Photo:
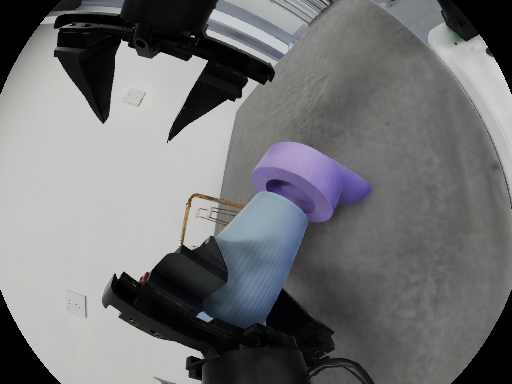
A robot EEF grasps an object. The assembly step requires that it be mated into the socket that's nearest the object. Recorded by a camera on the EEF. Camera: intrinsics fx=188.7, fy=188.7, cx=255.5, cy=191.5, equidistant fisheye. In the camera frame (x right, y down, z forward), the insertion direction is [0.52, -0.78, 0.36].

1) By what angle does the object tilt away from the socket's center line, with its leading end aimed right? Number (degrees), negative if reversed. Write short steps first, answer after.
Leading end at (281, 210)
50 mm back along its center line: (254, 253)
If it were straight, that would be at (255, 254)
The difference has a component of 1.2 px left
At about 1.11 px/mm, that's 1.2 / 1.11 = 1.1 mm
Its rear end leans asin(1.1 / 50) = 1° that way, so its leading end points right
Answer: 1
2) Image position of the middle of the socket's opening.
(289, 197)
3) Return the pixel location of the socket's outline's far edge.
(284, 206)
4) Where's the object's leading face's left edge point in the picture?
(256, 195)
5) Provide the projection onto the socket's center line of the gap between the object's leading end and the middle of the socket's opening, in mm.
25.2
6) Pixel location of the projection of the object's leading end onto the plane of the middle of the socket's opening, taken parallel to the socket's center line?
(293, 190)
